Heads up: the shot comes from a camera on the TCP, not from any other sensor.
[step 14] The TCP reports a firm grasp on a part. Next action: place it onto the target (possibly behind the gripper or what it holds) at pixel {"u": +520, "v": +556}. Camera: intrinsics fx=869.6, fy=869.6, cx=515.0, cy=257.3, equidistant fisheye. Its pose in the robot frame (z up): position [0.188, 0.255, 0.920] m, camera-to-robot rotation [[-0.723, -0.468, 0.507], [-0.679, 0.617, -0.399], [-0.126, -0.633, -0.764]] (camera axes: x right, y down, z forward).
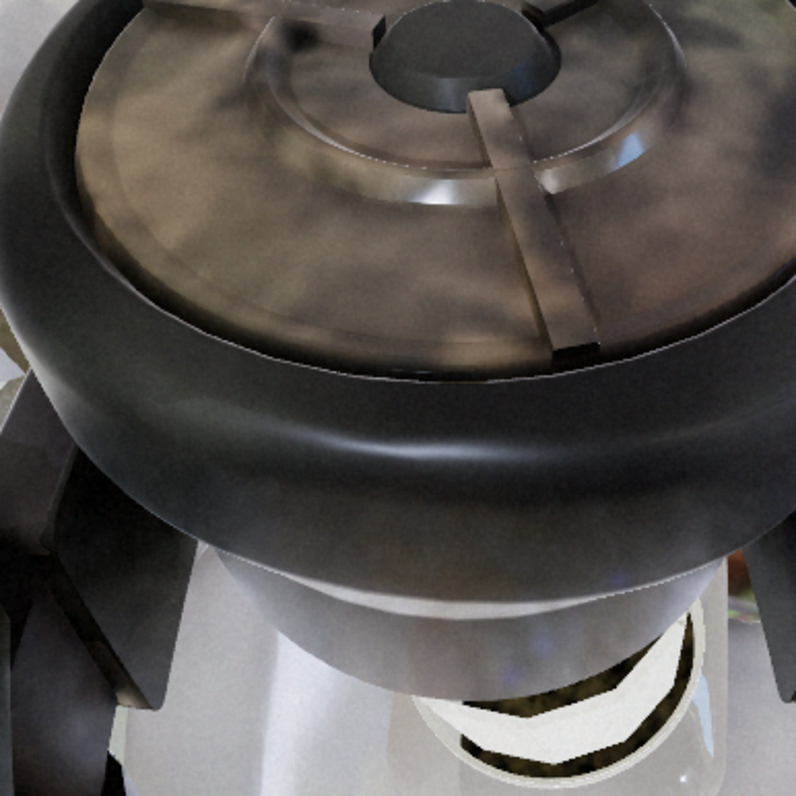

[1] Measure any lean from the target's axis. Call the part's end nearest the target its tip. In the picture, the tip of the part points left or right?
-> left
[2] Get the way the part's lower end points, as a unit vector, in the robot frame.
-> [0.07, 0.15, -0.99]
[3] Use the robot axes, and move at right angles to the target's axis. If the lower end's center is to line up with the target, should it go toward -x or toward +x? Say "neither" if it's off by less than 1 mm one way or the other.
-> neither
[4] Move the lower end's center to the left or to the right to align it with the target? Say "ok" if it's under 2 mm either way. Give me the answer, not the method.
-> ok
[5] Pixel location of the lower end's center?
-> (473, 430)
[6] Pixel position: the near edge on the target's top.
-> (581, 718)
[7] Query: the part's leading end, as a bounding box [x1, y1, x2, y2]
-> [201, 235, 746, 700]
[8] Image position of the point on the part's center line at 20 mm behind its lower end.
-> (469, 271)
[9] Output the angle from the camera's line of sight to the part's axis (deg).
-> 32
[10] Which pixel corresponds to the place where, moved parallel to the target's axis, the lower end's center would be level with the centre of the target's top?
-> (520, 560)
